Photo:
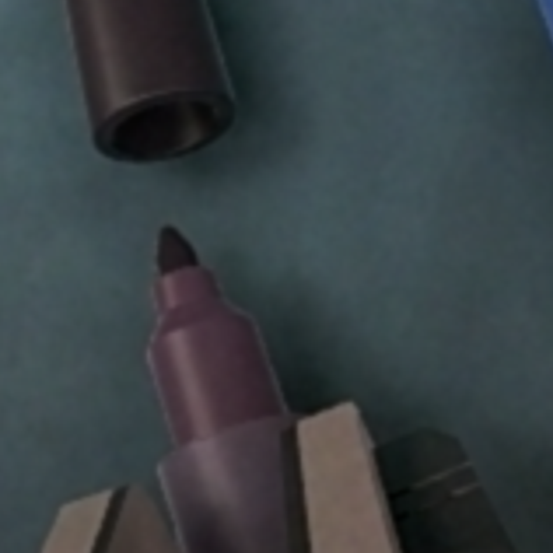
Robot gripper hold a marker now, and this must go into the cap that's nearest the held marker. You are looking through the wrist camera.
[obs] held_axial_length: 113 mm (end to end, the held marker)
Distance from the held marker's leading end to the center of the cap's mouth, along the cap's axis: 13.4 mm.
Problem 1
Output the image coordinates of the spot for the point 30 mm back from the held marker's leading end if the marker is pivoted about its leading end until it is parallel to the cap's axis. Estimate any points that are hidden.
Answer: (236, 490)
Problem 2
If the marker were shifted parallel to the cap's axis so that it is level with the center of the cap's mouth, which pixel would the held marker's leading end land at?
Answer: (140, 122)
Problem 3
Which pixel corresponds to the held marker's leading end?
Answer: (166, 227)
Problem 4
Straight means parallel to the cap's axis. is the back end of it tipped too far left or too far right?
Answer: right
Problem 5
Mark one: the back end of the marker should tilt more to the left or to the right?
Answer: left
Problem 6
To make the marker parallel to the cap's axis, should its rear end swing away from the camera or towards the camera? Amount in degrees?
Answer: Away, 2 deg
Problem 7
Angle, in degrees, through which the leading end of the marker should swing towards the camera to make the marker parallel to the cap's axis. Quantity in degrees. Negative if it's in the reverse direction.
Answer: +2
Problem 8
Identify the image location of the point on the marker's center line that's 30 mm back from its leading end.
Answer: (249, 484)
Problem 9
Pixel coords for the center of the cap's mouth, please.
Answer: (165, 129)
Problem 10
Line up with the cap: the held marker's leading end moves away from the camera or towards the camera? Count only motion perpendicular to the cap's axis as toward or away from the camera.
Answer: Away
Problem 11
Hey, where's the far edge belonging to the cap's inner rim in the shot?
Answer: (170, 152)
